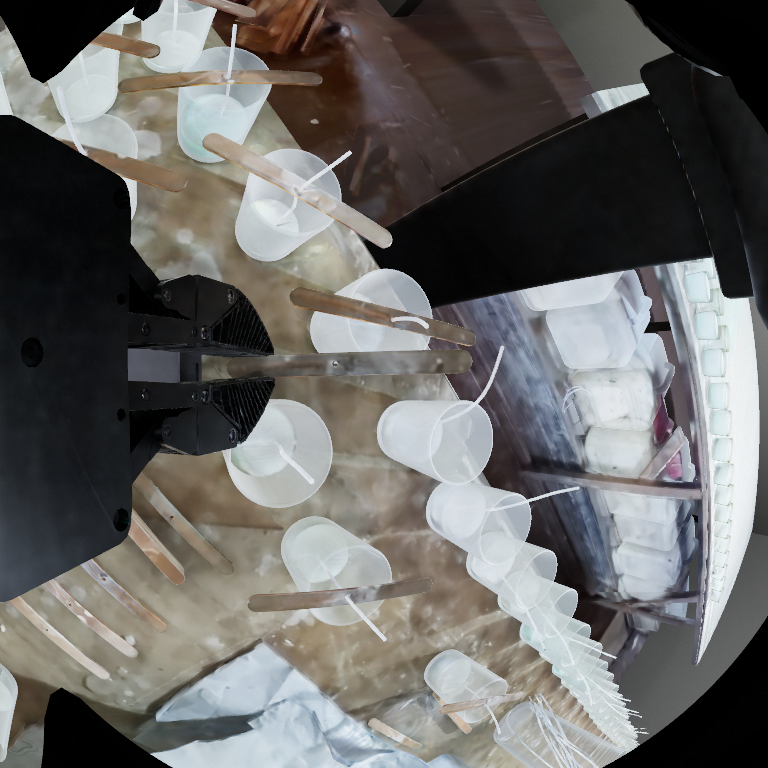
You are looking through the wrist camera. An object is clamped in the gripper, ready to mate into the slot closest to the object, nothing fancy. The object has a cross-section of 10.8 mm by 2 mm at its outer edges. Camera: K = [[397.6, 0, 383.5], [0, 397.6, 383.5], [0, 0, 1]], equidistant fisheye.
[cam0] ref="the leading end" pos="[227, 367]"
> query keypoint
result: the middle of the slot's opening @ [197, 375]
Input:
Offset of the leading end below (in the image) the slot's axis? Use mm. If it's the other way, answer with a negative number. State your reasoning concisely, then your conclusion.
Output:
Leading end at [227, 367], slot at [197, 375]
Gap along the axis ≈ 16.5 mm
Pushed straight in, it lands at [198, 368]
Its miss has a component of 6.3 px up in the image
Scale that way ≈ 1.95 px/mm
Offset = 6.3 / 1.95 = 3.2 mm
=> -3.2
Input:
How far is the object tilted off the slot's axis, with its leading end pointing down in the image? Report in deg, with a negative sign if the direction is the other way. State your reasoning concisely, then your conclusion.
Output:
Leading end at [227, 367]
50 mm back along its center line: [321, 364]
If it were straight, that would be at [323, 365]
The difference has a component of 1.0 px up in the image
At about 2.11 px/mm, that's 1.0 / 2.11 = 0.5 mm
Its back end leans asin(0.5 / 50) = 1° that way, so its leading end points down in the image
=> 1
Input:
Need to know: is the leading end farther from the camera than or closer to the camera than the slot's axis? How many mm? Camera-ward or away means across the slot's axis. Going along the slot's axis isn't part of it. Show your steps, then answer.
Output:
Leading end at [227, 367], slot at [197, 375]
Gap along the axis ≈ 16.5 mm
Pushed straight in, it lands at [198, 368]
Its miss has a component of 1.4 px farther from the camera
Scale that way ≈ 0.86 px/mm
Offset = 1.4 / 0.86 = 1.6 mm
=> 1.6 mm farther
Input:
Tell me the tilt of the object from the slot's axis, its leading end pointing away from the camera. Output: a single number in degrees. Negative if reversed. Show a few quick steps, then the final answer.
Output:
If it were straight, the object would be seen about 67° from end-on
It's seen about 62° from end-on
Its back end leans 67 - 62 = 5° closer to the camera, so its leading end points farther from the camera
=> 5
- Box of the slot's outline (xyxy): [195, 363, 198, 387]
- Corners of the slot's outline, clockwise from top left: [195, 363], [198, 363], [198, 386], [196, 387]
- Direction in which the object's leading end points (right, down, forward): [-0.99, 0.02, 0.10]
